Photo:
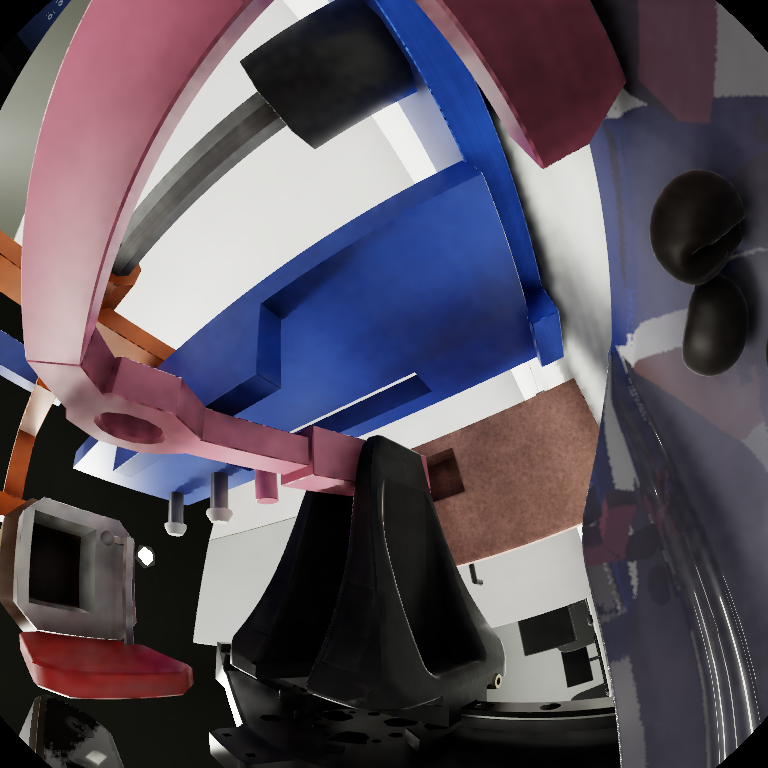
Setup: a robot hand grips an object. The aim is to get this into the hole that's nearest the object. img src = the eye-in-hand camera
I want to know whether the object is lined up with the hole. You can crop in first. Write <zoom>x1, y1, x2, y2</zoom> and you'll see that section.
<zoom>250, 330, 530, 610</zoom>
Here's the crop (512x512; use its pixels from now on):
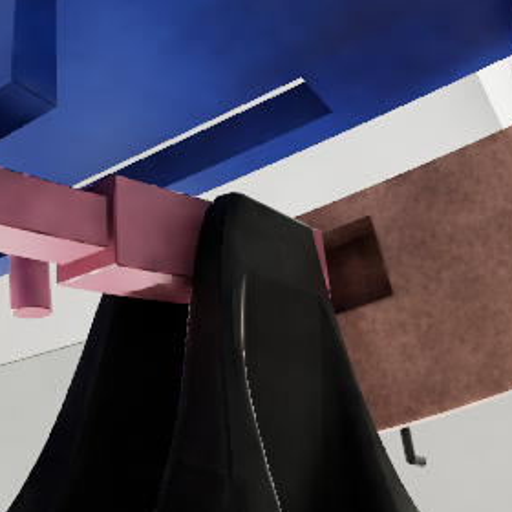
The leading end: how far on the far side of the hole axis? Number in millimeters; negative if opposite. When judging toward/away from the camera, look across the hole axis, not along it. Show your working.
Leading end at [295, 272], hole at [337, 270]
Gap along the axis ≈ 15.2 mm
Pushed straight in, it lands at [323, 285]
Its miss has a component of 6.4 px farther from the camera
Scale that way ≈ 4.0 px/mm
Offset = 6.4 / 4.0 = 1.6 mm
Answer: 1.6
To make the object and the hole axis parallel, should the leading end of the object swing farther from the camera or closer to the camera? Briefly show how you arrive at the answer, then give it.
If it were straight, the object would be seen about 27° from end-on
It's seen about 38° from end-on
Its rear end leans 38 - 27 = 11° farther from the camera, so its leading end points closer to the camera
Answer: farther
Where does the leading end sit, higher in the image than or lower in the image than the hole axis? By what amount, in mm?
lower, 4.4 mm
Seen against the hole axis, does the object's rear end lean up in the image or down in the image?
down
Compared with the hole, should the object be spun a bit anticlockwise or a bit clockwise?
anticlockwise
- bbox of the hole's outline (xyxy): [286, 214, 393, 325]
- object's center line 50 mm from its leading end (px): [94, 233]
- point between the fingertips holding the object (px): [209, 232]
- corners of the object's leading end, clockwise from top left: [262, 250], [322, 230], [331, 296], [269, 313]
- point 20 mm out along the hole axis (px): [301, 251]
